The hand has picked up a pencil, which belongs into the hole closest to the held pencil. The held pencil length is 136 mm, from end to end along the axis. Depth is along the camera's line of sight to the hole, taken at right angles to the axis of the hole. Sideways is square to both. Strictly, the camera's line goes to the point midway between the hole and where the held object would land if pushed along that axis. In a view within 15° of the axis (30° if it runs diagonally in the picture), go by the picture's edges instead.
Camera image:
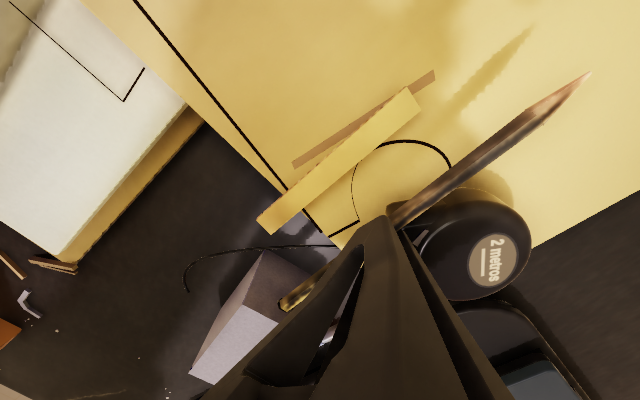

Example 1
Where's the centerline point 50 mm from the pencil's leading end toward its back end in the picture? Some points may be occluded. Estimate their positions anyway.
[358, 249]
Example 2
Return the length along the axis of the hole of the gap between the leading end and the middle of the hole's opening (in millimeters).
1.6 mm
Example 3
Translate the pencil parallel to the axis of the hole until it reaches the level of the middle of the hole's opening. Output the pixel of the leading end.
[283, 306]
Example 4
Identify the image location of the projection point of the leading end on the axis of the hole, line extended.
[285, 303]
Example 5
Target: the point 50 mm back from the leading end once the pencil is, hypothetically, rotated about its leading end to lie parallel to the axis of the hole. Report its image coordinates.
[347, 233]
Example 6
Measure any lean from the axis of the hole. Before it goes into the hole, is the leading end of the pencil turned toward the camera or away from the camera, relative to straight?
away
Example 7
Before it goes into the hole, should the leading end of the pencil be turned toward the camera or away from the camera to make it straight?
toward
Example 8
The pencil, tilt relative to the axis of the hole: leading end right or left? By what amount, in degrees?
left, 8°
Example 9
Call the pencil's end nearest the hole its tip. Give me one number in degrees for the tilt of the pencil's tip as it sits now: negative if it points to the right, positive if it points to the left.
+8°
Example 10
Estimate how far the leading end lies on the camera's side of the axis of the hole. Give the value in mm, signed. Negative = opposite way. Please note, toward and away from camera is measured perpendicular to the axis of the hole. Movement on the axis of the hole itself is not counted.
1.0
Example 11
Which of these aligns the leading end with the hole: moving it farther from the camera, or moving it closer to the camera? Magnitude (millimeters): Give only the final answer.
farther, 1.0 mm
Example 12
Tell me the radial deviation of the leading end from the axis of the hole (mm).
1.0 mm
